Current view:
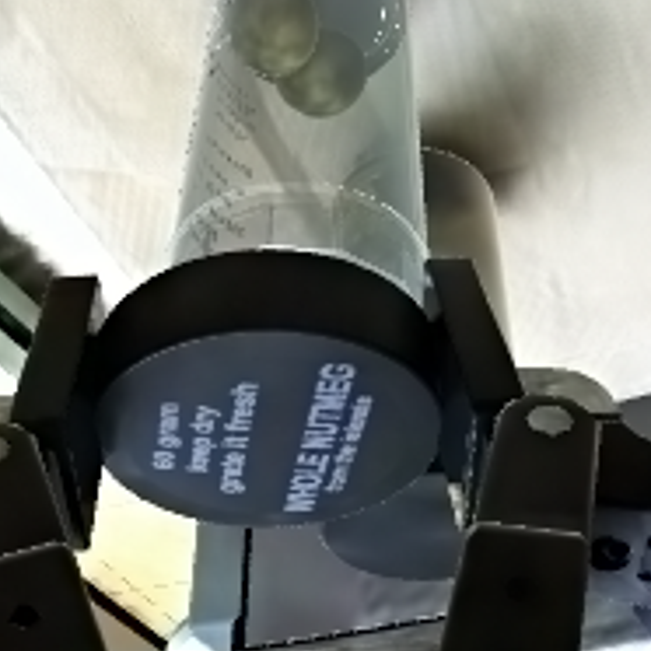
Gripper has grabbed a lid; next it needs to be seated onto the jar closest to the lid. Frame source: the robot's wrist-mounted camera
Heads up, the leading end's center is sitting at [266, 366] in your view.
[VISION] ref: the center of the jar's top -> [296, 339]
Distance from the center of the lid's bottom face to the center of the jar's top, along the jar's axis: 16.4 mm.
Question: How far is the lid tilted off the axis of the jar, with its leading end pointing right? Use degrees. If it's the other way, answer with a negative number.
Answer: -4

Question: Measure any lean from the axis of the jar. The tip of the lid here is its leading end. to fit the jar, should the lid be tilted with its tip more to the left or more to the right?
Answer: right

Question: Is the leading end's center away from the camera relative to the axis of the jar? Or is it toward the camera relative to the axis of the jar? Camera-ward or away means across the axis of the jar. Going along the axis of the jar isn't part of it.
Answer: Toward

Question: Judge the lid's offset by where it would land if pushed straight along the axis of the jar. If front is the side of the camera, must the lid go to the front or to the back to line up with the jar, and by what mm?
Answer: To the back, 13 mm.

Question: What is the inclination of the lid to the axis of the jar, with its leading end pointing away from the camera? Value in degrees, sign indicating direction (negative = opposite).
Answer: -1
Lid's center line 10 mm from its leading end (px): [268, 423]
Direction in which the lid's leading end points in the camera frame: [-0.03, -0.76, 0.65]
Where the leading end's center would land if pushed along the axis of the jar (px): [271, 283]
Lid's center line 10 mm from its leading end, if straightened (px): [263, 422]
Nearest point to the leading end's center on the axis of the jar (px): [293, 420]
